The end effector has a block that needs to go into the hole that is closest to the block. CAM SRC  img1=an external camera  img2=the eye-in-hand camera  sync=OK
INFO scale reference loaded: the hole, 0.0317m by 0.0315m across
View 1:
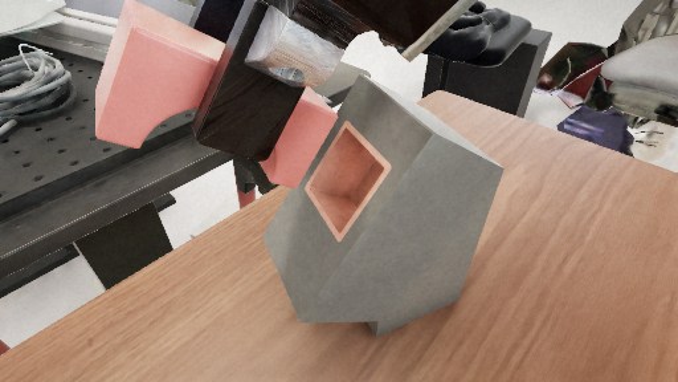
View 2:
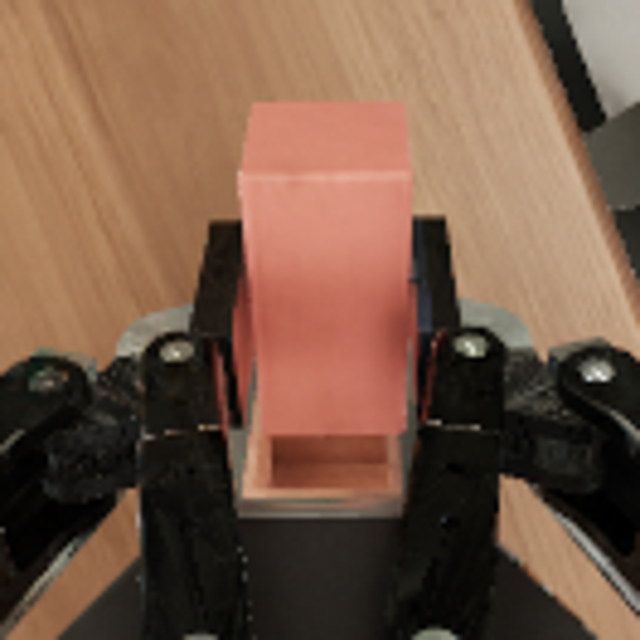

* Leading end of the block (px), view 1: (301, 133)
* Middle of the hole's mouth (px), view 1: (342, 178)
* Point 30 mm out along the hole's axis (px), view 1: (279, 159)
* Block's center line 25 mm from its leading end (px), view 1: (236, 110)
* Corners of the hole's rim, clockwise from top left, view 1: (346, 126), (385, 168), (339, 234), (308, 187)
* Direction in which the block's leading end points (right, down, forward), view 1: [0.75, 0.20, 0.64]
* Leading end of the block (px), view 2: (334, 389)
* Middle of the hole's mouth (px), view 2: (324, 439)
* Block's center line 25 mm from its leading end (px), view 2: (331, 295)
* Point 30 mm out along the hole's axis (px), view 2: (319, 342)
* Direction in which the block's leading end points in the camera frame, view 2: [-0.01, 0.79, 0.62]
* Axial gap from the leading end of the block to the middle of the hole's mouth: 25.4 mm
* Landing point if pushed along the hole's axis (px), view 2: (336, 471)
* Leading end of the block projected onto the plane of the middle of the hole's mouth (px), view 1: (353, 152)

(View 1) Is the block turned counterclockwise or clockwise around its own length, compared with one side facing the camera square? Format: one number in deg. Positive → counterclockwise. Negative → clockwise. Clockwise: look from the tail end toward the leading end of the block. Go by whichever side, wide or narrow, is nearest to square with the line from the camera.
-18

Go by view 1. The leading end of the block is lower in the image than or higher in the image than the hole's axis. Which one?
Higher

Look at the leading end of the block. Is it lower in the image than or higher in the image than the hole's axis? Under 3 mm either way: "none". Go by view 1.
Higher

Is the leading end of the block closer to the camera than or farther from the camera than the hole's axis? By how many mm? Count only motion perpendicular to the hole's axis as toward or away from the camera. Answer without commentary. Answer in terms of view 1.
0.9 mm closer

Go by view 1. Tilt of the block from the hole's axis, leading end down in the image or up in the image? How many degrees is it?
0°

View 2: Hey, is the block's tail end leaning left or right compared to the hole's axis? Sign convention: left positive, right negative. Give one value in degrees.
0

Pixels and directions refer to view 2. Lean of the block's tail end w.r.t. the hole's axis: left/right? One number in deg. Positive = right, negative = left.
0
